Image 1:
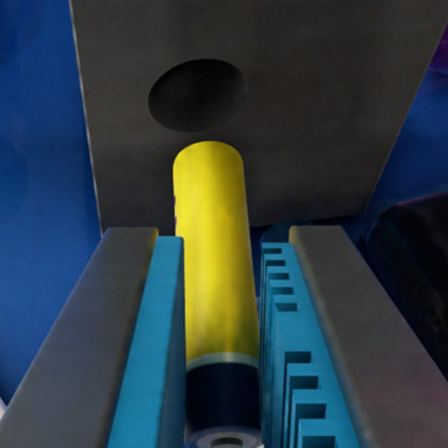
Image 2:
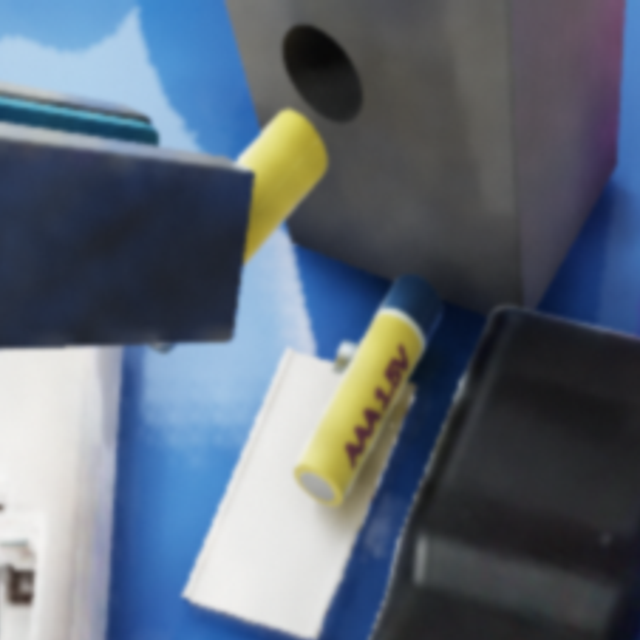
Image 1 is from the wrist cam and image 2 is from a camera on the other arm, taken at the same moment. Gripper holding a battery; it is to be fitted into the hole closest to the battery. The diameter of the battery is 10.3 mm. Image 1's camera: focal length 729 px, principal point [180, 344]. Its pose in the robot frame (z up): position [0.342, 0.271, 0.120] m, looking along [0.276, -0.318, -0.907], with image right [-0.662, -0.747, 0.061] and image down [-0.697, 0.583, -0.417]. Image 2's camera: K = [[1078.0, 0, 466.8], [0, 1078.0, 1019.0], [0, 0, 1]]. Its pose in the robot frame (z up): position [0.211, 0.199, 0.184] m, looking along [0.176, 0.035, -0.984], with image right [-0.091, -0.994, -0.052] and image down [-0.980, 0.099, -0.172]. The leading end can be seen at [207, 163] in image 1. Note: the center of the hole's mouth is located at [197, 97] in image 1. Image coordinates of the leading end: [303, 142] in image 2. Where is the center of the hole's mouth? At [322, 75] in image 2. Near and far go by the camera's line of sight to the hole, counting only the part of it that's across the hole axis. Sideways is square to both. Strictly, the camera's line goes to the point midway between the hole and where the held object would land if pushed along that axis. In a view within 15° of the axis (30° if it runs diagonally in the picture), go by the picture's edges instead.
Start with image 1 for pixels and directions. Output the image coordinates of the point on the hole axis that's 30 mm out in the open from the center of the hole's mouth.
[235, 273]
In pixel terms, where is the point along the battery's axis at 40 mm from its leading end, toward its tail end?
[224, 416]
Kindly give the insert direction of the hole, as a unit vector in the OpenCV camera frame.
[-0.16, -0.90, 0.40]
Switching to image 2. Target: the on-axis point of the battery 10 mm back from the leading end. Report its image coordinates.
[267, 183]
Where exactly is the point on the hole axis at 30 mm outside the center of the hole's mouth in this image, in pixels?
[233, 218]
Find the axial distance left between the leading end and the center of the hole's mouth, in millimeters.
8.9 mm
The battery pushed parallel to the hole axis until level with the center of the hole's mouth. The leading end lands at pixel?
[328, 101]
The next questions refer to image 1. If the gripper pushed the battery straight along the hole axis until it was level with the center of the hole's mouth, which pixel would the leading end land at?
[197, 116]
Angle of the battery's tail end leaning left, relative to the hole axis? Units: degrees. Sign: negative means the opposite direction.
6
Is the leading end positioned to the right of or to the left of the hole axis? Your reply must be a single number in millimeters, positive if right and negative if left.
-0.6
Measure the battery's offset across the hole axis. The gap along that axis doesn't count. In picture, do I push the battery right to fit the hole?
Yes
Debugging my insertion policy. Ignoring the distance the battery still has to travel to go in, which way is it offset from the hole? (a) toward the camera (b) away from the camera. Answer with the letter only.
b
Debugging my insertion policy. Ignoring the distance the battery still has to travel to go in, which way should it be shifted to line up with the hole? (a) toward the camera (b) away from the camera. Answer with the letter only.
a
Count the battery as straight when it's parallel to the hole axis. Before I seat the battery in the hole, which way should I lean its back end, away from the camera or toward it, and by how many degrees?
Away from the camera, by 4 degrees.
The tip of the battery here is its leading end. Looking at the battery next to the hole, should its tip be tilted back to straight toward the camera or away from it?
Its tip should be tilted back toward the camera.
